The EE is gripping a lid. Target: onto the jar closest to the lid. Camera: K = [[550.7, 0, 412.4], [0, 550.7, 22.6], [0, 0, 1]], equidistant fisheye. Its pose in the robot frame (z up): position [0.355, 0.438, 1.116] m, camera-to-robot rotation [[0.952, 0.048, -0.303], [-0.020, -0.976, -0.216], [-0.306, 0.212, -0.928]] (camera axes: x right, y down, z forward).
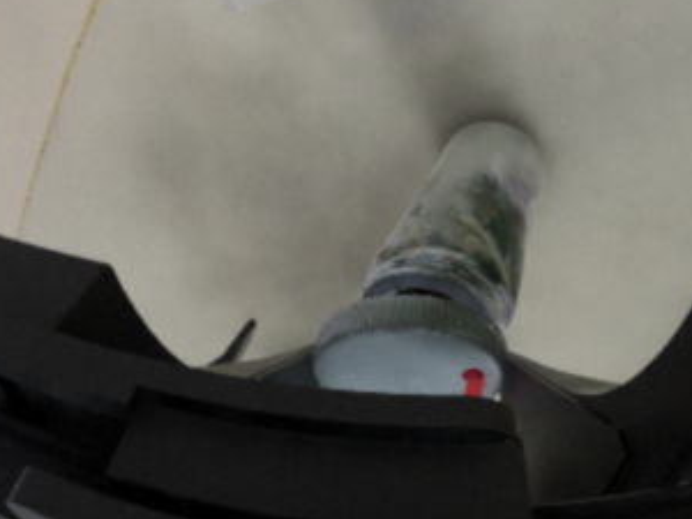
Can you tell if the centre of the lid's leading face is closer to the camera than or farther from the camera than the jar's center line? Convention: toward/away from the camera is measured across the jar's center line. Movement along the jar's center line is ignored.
Closer
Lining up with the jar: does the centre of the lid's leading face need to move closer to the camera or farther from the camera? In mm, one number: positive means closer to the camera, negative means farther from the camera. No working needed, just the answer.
-6
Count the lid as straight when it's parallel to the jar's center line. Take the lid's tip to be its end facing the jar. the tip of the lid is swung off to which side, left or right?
left
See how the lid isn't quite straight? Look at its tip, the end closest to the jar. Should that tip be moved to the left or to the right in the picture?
Right
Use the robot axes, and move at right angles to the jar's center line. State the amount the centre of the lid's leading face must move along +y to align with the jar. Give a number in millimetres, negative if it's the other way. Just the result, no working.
-6
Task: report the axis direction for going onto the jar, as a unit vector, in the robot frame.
[0.00, 0.00, -1.00]
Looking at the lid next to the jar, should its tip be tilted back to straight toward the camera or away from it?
Its tip should be tilted back away from the camera.
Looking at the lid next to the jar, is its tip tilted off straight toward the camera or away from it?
Its tip is tilted off toward the camera.
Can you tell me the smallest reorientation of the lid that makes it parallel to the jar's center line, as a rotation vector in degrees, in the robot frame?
[-10, -14, 0]
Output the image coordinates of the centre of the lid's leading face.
(411, 349)
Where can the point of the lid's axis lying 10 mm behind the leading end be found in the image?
(409, 378)
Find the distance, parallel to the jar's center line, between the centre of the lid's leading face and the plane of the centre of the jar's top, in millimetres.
15 mm
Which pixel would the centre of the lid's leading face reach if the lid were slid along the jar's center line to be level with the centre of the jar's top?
(426, 315)
